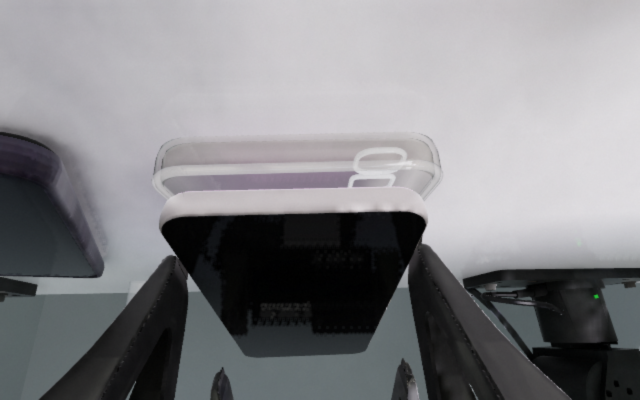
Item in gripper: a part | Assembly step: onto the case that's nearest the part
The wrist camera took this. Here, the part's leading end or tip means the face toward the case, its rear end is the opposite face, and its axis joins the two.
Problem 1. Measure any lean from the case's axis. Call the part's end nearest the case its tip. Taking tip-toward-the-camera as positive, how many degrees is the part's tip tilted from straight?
-17 degrees
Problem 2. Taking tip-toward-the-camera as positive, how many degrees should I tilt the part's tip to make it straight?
17 degrees
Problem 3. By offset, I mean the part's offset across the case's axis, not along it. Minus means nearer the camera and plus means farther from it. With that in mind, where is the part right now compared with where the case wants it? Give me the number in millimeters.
+3.9 mm
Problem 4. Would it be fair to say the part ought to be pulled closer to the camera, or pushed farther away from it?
pulled
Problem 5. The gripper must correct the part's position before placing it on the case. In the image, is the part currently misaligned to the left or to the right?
To the left
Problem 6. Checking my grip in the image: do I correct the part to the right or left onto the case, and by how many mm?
Right, 1.9 mm
